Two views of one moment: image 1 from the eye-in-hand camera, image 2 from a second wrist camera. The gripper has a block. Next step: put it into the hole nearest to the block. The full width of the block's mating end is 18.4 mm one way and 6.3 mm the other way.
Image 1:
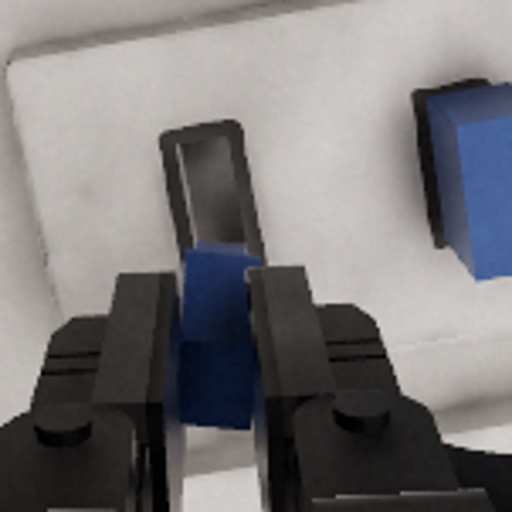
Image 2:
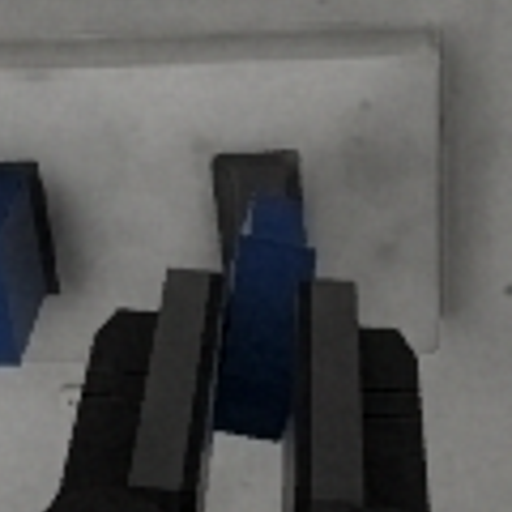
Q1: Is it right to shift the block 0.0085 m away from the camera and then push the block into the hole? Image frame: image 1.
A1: No. That move goes the wrong way. Swing the block's tail end 5 degrees away from the camera, pivoting on its leading end. Roll it 16 degrees counterclockwise, as seen from its tail end. Shift the block 0.0085 m toward the camera. Then push it straight in.
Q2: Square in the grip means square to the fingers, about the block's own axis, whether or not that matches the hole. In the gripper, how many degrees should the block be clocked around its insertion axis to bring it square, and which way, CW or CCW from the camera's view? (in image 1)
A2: 9° CCW
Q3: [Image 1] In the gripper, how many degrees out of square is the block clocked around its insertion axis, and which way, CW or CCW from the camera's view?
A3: 9° CW
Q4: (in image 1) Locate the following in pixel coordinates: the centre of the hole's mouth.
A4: (213, 206)
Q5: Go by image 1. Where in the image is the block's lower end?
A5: (213, 311)
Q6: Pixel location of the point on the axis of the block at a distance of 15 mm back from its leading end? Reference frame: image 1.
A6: (215, 350)
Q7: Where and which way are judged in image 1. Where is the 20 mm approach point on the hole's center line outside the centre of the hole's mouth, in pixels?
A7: (214, 257)
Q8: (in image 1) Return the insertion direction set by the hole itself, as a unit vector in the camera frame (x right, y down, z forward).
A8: [-0.01, -0.26, 0.96]
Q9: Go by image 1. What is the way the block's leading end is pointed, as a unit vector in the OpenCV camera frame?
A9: [-0.02, -0.18, 0.98]
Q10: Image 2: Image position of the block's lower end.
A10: (263, 251)
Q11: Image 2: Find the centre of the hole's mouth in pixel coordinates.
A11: (260, 225)
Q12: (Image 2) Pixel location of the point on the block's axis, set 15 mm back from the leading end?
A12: (256, 335)
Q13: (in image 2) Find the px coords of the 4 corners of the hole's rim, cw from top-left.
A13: (228, 167), (284, 165), (291, 280), (238, 281)
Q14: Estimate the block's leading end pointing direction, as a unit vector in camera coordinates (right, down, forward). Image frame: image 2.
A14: [0.07, -0.53, 0.84]
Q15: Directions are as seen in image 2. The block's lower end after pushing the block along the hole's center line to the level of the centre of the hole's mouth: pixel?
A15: (268, 174)
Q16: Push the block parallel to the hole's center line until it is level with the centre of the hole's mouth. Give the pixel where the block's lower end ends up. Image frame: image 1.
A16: (212, 264)
